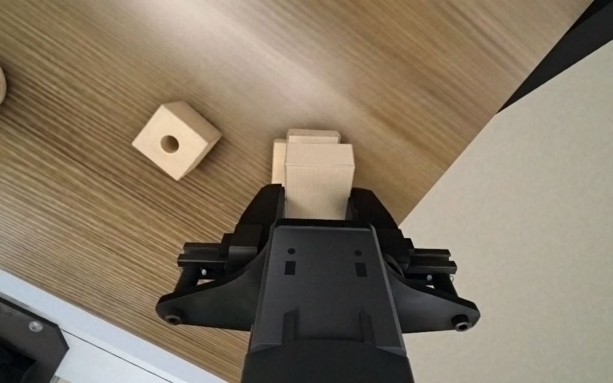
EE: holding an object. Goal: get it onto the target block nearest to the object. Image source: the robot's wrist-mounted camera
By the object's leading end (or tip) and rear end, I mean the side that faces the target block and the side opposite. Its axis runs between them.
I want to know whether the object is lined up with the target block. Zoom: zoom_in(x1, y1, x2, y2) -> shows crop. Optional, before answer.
zoom_in(210, 70, 470, 330)
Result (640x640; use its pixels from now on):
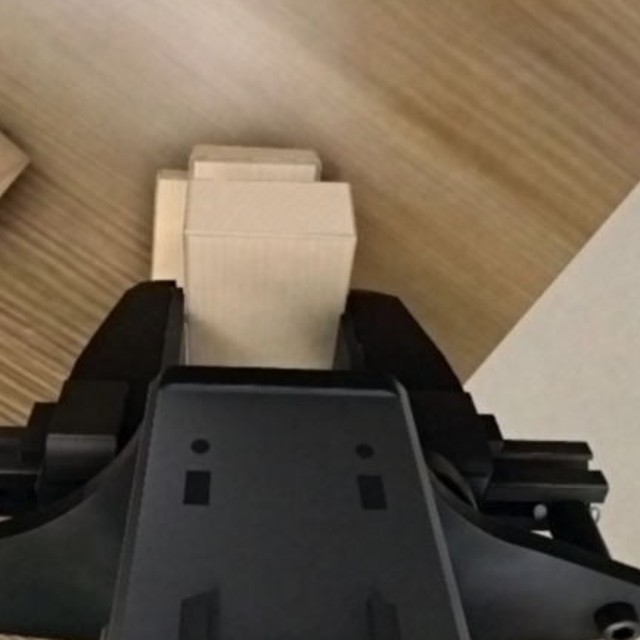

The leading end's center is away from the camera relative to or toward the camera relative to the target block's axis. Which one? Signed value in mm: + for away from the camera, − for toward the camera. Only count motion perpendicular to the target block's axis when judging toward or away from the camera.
-5.2

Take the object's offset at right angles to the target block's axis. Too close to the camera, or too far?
Too close.

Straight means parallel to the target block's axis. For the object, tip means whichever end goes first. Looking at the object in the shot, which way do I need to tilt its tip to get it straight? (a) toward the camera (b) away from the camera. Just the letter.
b

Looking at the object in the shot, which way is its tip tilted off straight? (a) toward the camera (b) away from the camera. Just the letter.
a

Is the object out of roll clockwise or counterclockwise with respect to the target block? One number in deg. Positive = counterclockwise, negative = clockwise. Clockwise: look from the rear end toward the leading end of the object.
1

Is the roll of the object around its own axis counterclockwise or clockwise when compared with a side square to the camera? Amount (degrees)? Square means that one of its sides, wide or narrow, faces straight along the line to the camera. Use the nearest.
clockwise, 3°

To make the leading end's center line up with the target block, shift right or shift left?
left

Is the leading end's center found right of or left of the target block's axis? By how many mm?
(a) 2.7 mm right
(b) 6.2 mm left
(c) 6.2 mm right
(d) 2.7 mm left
a

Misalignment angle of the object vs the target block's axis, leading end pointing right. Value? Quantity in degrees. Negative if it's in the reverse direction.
1
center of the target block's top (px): [249, 288]
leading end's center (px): [261, 294]
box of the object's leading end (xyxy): [187, 176, 350, 384]
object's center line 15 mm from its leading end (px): [262, 351]
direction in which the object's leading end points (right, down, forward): [0.01, -0.73, 0.68]
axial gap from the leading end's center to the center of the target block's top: 20.0 mm
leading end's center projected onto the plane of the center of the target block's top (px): [259, 266]
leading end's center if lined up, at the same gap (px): [249, 319]
